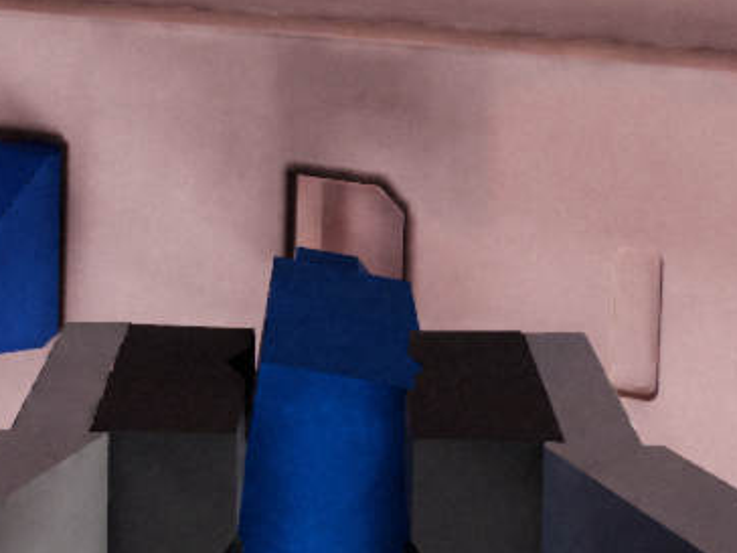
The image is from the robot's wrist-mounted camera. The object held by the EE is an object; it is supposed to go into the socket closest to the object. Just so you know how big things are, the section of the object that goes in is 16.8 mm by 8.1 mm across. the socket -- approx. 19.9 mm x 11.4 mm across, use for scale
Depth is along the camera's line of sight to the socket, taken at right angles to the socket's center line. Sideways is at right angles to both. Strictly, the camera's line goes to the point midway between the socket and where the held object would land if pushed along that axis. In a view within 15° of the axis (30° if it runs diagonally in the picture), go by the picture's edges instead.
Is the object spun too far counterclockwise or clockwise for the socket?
Clockwise

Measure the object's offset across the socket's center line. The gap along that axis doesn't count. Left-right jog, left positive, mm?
1.0 mm

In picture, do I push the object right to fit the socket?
No

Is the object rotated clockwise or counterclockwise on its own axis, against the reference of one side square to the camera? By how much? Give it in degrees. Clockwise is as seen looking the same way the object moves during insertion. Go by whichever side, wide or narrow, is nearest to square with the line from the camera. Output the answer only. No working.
9° clockwise

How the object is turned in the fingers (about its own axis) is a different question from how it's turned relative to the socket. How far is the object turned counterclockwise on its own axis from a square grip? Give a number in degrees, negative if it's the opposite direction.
-9

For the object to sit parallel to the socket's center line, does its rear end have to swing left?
Yes

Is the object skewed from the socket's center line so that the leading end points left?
Yes

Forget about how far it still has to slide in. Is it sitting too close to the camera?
No

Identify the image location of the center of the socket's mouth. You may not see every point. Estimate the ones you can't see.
(346, 279)

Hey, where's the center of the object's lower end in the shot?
(323, 339)

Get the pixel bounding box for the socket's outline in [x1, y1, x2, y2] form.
[291, 178, 403, 379]

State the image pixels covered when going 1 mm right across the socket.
10.1

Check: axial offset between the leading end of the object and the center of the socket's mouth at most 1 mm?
No

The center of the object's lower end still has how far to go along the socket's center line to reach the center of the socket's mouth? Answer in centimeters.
0.95 cm

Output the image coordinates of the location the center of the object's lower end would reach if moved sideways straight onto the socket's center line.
(321, 320)

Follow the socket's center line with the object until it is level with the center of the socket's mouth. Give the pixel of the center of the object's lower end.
(347, 296)
